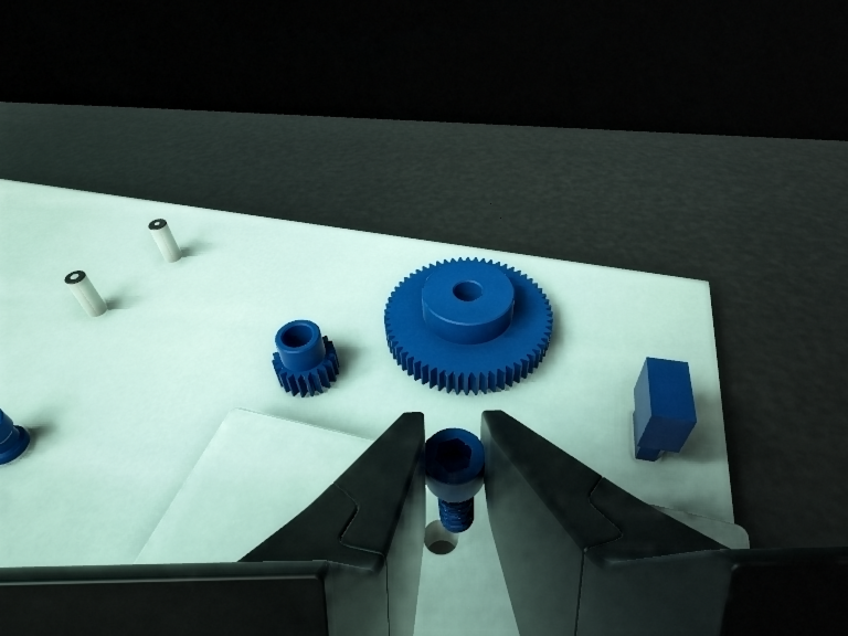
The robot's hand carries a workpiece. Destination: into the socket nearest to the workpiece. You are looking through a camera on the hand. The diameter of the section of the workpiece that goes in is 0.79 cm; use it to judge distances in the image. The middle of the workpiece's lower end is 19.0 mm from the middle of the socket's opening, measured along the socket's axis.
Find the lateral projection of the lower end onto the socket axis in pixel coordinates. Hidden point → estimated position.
(439, 503)
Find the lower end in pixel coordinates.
(456, 515)
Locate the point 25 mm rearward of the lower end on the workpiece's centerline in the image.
(454, 461)
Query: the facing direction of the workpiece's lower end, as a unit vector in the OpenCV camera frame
[0.07, 0.69, 0.72]
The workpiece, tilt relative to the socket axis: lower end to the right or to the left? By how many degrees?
right, 1.3 degrees
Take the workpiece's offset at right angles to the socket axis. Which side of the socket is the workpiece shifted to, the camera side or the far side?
The camera side, 2.9 mm.
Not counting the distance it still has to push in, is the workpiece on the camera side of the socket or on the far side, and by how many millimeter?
On the camera side, 2.9 mm.
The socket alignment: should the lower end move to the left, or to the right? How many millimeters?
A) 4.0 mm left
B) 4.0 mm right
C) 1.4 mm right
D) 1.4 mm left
A
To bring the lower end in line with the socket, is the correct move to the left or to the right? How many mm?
left, 4.0 mm
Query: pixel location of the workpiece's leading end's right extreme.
(474, 515)
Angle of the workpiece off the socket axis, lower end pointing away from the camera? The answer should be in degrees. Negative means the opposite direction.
0.2
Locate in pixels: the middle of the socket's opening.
(440, 536)
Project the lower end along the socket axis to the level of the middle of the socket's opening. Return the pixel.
(456, 547)
